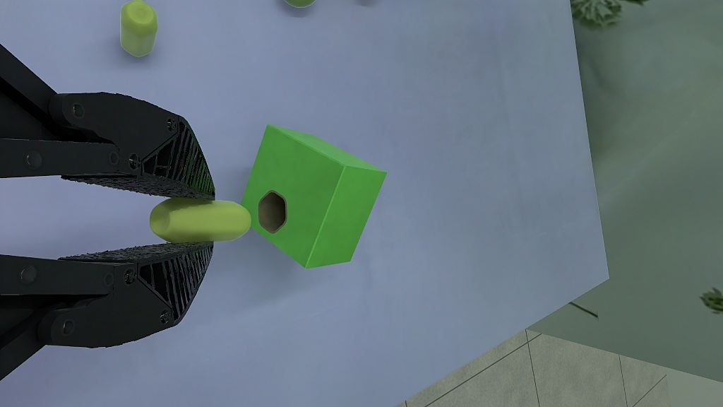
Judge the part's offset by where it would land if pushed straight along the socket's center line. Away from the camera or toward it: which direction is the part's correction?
Away from the camera.
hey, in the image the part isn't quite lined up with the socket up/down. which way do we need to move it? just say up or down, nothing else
up
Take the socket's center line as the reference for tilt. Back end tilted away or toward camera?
toward
